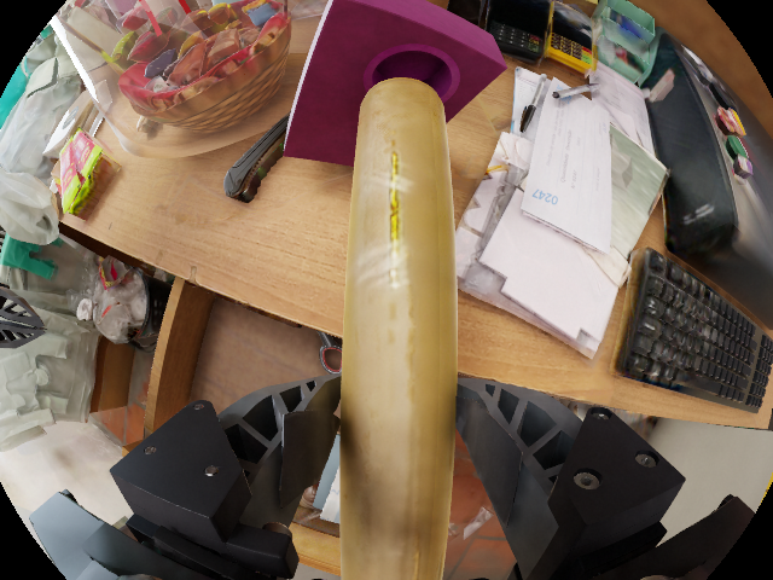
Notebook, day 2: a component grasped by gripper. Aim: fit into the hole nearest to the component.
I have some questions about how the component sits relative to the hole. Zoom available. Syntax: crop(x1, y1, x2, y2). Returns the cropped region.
crop(210, 0, 640, 430)
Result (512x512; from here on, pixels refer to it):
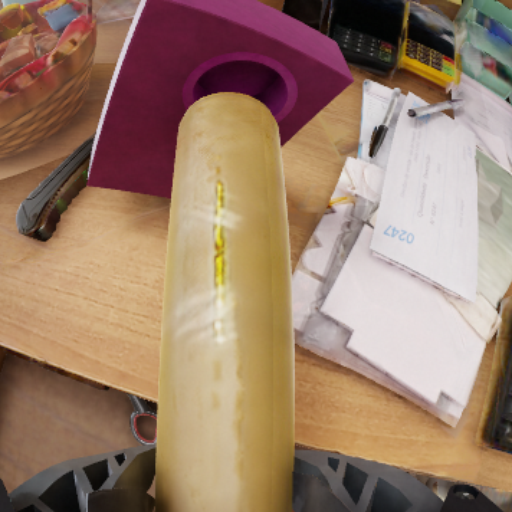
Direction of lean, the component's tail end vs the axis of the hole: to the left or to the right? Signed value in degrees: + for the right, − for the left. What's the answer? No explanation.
-3
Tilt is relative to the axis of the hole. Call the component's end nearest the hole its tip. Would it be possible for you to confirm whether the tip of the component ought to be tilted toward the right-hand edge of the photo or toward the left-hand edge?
It ought to be tilted toward the left-hand edge.
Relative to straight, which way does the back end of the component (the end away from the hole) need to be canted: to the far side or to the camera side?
Far side
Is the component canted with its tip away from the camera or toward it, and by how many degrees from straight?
Tip away from the camera, 3°
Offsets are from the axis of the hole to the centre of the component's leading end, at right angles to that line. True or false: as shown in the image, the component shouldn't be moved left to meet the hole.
True
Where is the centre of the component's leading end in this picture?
[228, 126]
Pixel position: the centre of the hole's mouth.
[240, 96]
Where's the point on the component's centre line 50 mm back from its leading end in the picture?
[228, 218]
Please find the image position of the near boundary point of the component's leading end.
[224, 92]
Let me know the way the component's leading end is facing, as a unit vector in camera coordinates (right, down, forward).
[0.03, -0.98, 0.20]
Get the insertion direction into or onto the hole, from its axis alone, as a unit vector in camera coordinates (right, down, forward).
[-0.03, -0.99, 0.15]
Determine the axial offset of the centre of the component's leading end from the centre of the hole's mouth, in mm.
21.7 mm
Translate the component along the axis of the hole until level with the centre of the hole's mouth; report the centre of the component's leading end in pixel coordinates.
[225, 96]
